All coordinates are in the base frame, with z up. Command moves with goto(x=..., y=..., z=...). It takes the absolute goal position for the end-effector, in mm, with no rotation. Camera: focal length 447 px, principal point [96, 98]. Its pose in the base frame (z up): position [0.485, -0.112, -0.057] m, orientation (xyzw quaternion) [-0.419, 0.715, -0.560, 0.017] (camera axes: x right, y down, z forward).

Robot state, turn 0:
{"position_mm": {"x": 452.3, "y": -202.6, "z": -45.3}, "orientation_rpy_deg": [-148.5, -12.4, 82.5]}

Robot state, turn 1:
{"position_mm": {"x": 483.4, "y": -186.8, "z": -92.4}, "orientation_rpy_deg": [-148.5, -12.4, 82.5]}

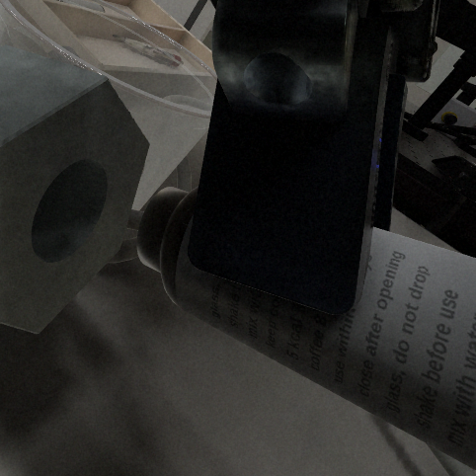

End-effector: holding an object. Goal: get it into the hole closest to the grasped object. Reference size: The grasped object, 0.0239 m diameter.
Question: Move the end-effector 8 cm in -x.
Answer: goto(x=403.4, y=-186.8, z=-92.4)
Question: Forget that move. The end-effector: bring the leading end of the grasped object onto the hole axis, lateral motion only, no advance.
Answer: goto(x=481.3, y=-185.5, z=-98.2)
